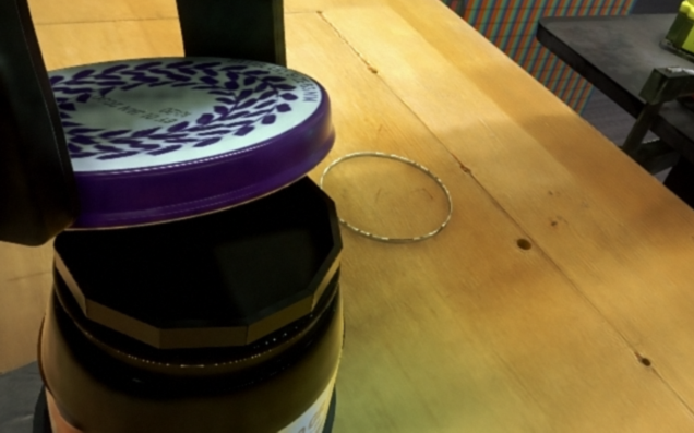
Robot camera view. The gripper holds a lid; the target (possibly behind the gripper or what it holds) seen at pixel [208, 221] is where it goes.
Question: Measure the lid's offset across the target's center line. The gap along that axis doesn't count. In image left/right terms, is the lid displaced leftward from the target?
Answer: Yes
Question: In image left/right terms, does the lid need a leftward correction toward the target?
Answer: No
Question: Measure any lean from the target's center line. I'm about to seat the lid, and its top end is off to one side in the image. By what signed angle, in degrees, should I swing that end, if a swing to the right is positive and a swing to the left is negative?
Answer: 8°
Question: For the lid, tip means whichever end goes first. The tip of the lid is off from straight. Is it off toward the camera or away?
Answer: toward
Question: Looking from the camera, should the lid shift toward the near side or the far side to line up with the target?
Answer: Far side
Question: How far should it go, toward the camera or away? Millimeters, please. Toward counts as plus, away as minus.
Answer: -5 mm
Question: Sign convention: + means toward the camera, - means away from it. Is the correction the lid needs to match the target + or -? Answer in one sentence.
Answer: The correction is -.
